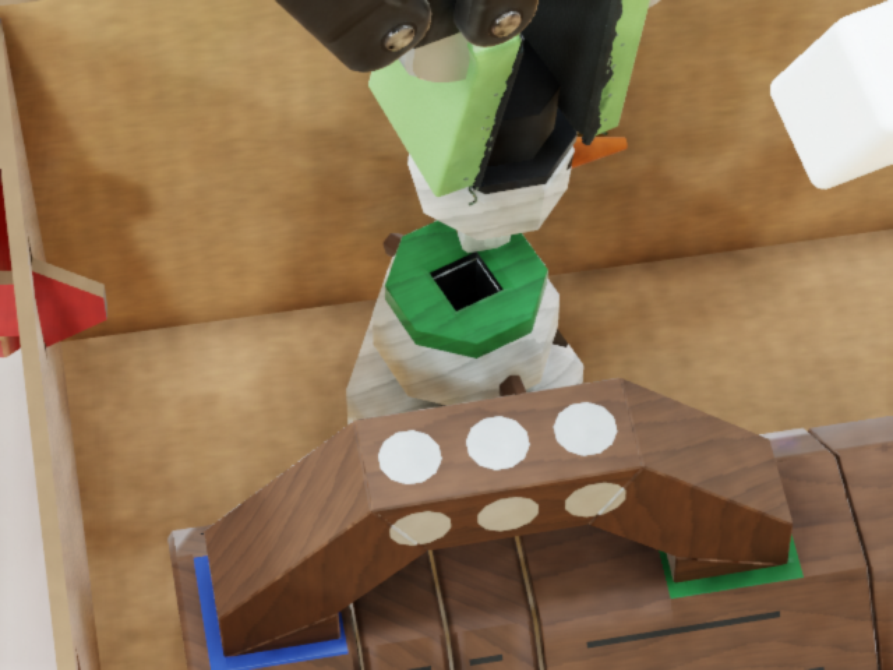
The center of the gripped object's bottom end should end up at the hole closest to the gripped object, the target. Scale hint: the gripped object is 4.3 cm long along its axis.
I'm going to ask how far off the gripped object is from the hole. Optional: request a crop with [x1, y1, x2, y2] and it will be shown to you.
[360, 180, 610, 430]
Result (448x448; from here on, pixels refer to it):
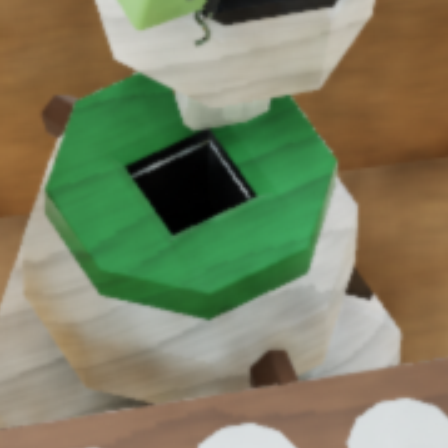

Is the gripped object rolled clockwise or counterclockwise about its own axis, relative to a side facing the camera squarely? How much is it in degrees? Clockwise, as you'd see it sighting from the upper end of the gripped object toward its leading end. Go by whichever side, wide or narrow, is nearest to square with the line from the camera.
counterclockwise, 23 degrees

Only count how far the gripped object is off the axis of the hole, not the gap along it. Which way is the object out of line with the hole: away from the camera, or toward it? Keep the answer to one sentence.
It is out of line away from the camera.

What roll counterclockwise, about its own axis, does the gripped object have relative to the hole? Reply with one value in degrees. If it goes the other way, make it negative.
-14

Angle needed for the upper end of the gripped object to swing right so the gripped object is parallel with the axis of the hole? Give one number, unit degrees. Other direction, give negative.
-4

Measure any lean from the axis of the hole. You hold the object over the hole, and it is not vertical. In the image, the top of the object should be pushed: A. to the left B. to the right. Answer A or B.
A
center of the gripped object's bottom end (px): (212, 103)
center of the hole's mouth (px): (190, 173)
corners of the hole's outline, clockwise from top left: (114, 155), (211, 110), (267, 190), (169, 236)
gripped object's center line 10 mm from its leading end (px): (222, 39)
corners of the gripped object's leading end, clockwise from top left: (167, 80), (237, 68), (257, 126), (187, 138)
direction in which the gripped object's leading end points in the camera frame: [-0.08, 0.56, 0.83]
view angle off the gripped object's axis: 36 degrees

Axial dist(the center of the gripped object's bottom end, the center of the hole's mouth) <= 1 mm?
yes
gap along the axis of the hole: 0.7 mm
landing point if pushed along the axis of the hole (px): (212, 108)
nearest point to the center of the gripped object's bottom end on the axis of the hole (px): (191, 168)
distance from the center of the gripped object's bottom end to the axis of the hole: 7.6 mm
